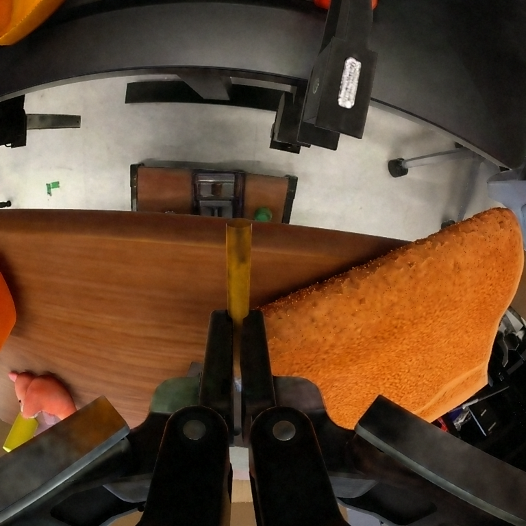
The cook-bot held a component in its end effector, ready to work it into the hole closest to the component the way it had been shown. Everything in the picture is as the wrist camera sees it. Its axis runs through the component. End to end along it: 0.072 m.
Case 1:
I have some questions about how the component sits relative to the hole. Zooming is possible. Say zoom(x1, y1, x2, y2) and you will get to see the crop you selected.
zoom(170, 330, 300, 460)
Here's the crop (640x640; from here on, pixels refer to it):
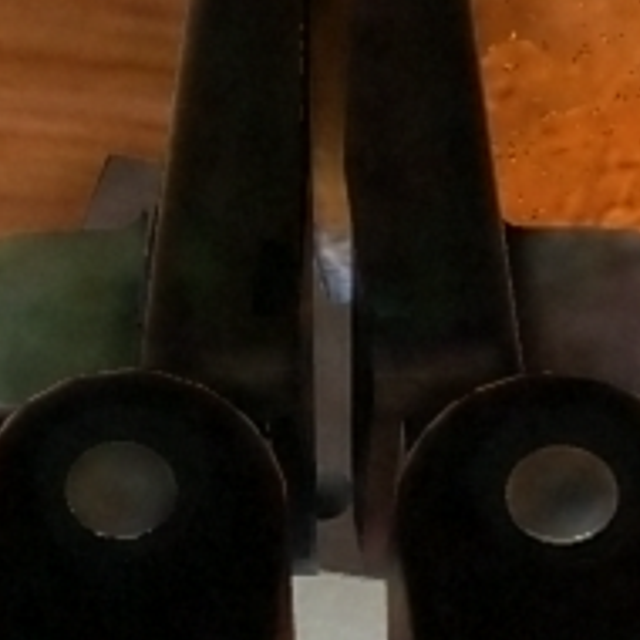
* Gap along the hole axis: 33.2 mm

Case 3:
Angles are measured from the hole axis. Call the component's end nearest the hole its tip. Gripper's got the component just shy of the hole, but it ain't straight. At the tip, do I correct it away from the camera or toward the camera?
Toward

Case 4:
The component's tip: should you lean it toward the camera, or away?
toward

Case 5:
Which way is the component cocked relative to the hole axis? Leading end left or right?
Right
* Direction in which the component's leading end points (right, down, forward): [-0.05, 0.86, 0.51]
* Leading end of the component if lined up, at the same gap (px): (338, 319)
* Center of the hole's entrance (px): (319, 491)

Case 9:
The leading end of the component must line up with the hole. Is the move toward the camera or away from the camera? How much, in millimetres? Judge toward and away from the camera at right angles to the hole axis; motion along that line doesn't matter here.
Toward, 3.5 mm

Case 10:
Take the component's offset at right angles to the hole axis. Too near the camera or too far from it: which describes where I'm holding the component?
Too far from it.
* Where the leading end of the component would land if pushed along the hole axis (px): (321, 463)
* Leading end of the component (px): (341, 286)
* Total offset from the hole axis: 3.5 mm
